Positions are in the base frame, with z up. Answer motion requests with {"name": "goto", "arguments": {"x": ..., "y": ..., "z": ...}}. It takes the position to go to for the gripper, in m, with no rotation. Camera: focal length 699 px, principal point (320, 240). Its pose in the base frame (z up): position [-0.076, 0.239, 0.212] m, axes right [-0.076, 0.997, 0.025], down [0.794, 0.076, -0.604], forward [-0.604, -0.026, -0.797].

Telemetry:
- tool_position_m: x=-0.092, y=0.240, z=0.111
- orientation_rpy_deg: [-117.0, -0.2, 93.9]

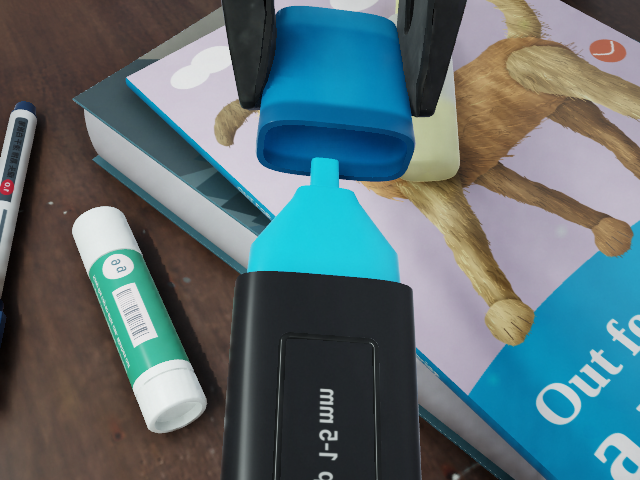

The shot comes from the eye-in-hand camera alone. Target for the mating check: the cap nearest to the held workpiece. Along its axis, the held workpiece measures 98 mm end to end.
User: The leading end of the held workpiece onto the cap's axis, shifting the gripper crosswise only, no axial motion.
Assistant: {"name": "goto", "arguments": {"x": -0.092, "y": 0.242, "z": 0.112}}
